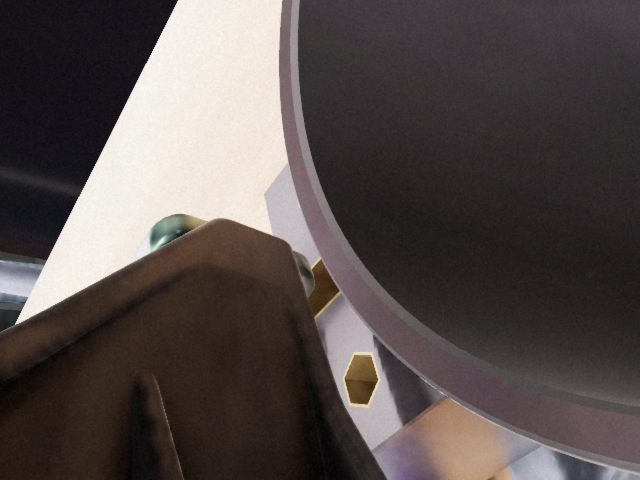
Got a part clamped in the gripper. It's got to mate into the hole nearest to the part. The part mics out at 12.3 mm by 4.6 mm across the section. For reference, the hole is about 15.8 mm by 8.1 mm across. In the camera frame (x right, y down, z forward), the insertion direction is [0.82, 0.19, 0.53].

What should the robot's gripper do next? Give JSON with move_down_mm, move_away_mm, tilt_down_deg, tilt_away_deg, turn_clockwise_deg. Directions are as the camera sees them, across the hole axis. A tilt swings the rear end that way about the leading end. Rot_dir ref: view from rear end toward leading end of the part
{"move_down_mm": -4.4, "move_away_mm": 2.9, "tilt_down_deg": 6, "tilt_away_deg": 2, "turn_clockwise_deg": 9}
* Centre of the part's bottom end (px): (299, 295)
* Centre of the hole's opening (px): (332, 272)
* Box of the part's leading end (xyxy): [277, 261, 323, 328]
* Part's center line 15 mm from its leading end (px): (213, 269)
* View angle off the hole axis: 56°
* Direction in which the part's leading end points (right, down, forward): [0.78, 0.28, 0.55]
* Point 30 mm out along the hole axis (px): (154, 236)
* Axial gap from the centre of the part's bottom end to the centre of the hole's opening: 6.9 mm
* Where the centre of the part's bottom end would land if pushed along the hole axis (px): (337, 301)
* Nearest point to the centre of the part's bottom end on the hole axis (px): (295, 265)
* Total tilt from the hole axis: 6°
